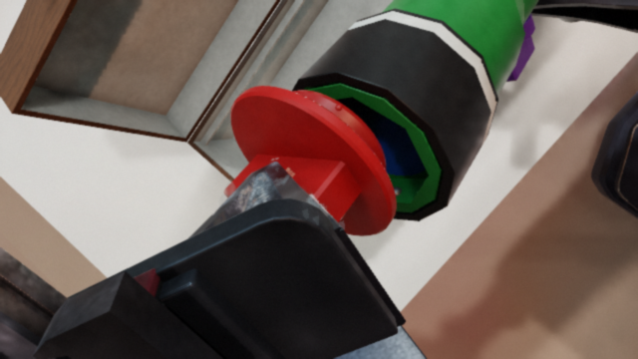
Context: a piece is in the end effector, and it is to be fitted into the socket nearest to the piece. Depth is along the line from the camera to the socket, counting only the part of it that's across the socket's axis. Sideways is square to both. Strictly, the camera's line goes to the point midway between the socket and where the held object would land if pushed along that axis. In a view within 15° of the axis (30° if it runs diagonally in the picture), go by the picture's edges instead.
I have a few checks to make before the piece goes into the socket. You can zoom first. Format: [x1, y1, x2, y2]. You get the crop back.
[220, 0, 510, 290]
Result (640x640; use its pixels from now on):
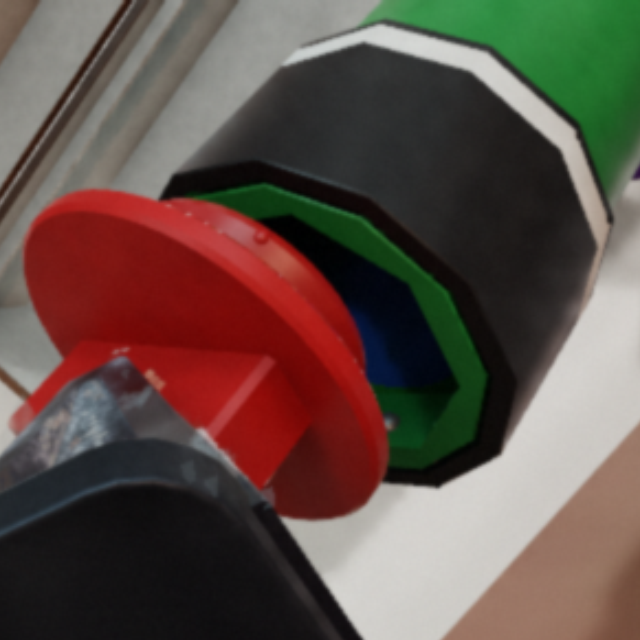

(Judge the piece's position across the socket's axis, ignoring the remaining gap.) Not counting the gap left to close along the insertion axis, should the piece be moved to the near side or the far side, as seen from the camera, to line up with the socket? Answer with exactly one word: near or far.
far

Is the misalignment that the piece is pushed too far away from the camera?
No

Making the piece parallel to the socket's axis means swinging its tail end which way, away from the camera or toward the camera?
toward

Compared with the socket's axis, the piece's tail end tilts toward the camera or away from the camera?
away

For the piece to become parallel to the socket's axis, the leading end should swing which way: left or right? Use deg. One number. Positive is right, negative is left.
0
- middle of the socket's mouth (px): [311, 340]
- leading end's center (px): [244, 311]
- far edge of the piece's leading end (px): [206, 365]
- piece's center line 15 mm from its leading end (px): [182, 384]
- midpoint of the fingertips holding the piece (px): [131, 410]
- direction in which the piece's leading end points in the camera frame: [0.57, -0.70, 0.44]
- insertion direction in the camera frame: [0.54, -0.67, 0.50]
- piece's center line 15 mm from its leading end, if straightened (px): [185, 382]
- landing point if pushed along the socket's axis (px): [263, 289]
